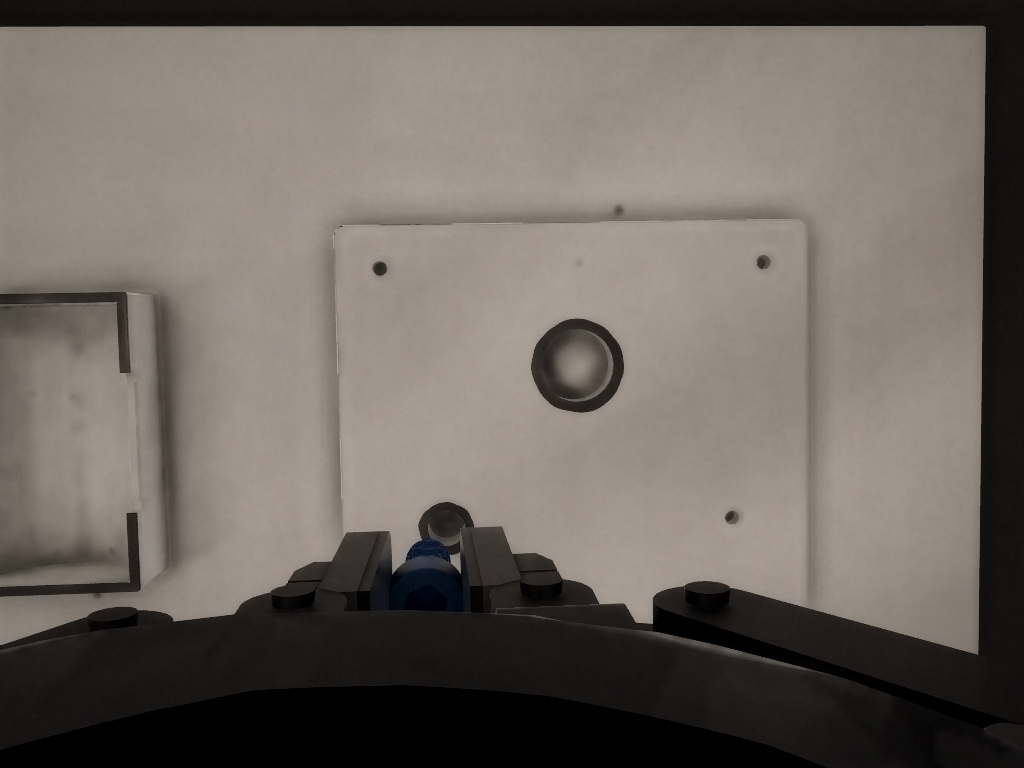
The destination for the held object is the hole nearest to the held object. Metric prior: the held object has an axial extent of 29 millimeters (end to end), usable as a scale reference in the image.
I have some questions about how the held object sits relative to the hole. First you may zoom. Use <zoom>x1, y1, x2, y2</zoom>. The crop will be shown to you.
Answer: <zoom>340, 430, 540, 630</zoom>
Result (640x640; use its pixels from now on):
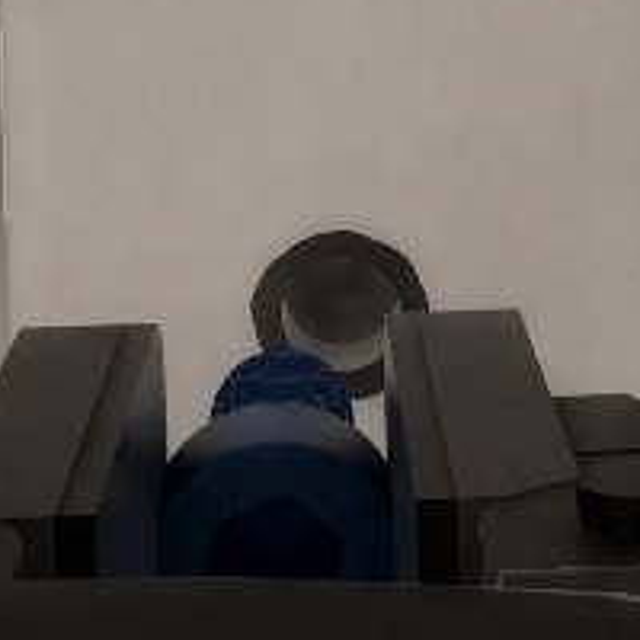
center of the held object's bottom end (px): [282, 418]
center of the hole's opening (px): [341, 315]
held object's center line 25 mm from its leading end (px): [277, 550]
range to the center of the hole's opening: 22.8 cm
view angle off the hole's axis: 12.3 degrees
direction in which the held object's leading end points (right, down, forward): [-0.08, -0.07, 0.99]
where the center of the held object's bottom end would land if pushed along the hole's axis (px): [299, 247]
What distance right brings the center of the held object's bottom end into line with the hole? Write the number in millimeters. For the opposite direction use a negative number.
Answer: 3.0
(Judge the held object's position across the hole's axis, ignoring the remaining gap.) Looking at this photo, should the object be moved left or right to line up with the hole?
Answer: It should be moved right.
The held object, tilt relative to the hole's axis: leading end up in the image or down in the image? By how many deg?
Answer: up, 0.5 degrees
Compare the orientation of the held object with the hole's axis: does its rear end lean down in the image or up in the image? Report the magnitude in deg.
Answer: down, 0.5 degrees
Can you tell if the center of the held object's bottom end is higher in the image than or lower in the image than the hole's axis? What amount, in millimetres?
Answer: higher, 5.1 mm
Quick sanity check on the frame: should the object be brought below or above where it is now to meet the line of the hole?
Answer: Below
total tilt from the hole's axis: 1.0 degrees
